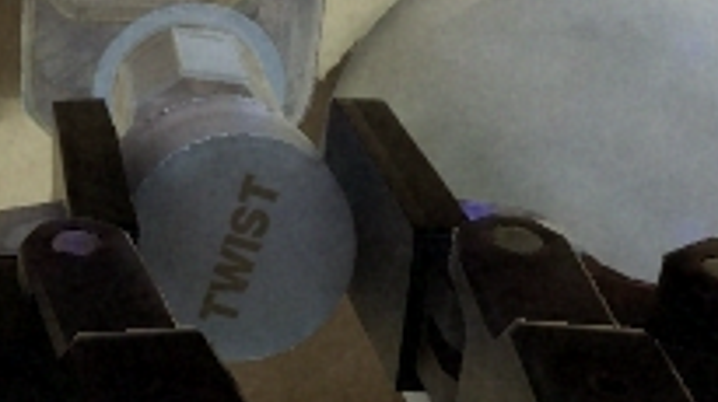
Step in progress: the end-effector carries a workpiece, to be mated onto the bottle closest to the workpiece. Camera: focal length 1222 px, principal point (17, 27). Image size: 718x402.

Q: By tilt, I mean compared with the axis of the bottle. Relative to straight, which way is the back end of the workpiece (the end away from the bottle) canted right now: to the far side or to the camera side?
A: Camera side
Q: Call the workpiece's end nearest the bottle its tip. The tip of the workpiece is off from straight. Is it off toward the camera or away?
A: away
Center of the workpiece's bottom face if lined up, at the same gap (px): (216, 203)
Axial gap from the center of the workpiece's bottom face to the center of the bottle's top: 1.8 cm
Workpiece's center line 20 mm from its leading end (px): (238, 248)
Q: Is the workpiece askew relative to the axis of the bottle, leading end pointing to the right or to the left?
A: Left
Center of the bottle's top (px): (201, 146)
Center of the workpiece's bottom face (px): (211, 203)
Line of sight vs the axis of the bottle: 27°
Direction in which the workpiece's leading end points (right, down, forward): [-0.01, -0.14, 0.99]
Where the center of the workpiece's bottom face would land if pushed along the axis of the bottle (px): (197, 146)
